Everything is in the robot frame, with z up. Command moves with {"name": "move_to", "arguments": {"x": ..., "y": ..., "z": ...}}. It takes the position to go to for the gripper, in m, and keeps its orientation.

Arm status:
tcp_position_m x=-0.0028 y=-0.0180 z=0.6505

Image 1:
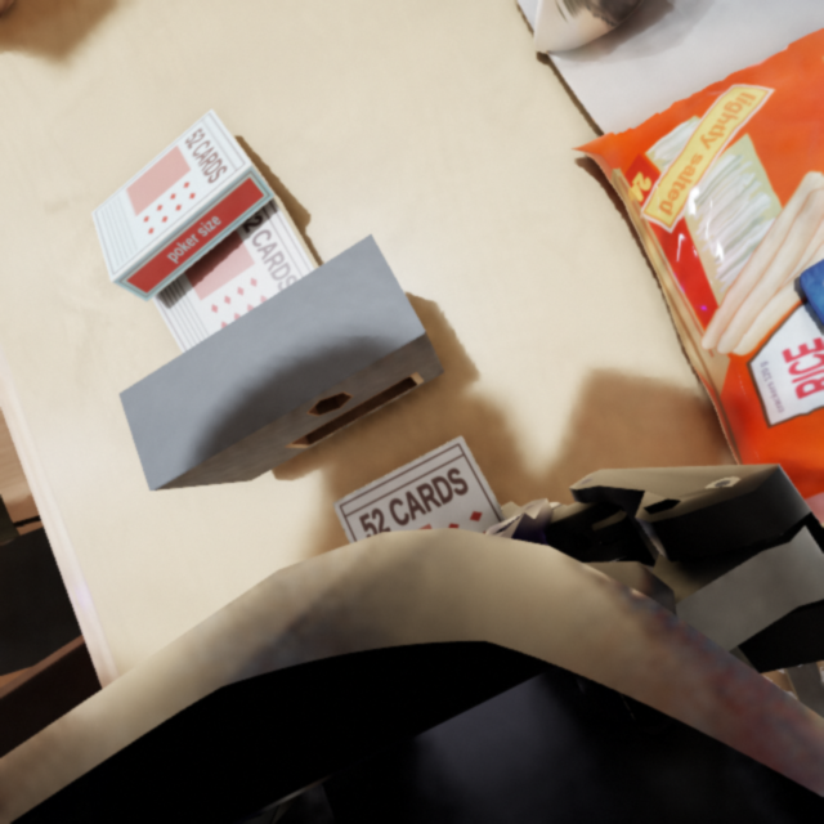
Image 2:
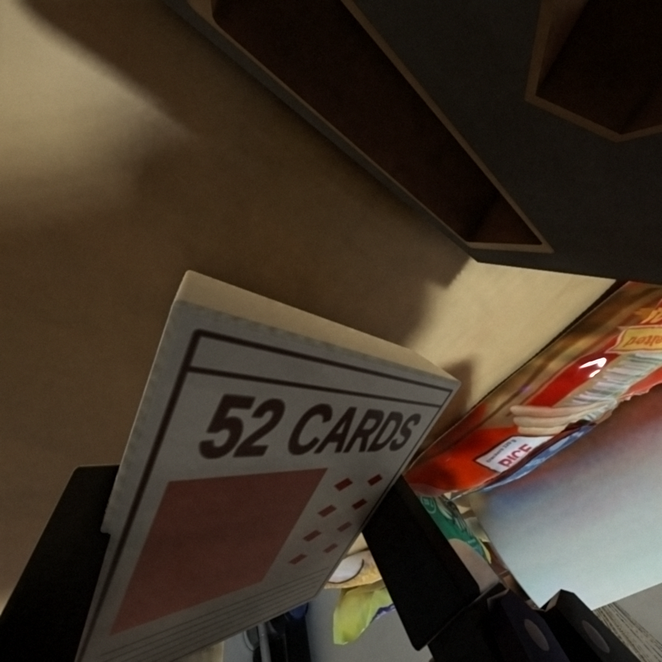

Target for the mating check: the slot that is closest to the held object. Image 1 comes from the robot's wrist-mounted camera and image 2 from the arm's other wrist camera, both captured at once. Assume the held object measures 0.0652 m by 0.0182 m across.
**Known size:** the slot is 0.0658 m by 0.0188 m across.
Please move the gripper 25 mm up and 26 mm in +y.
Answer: {"name": "move_to", "arguments": {"x": -0.0028, "y": 0.0080, "z": 0.6755}}
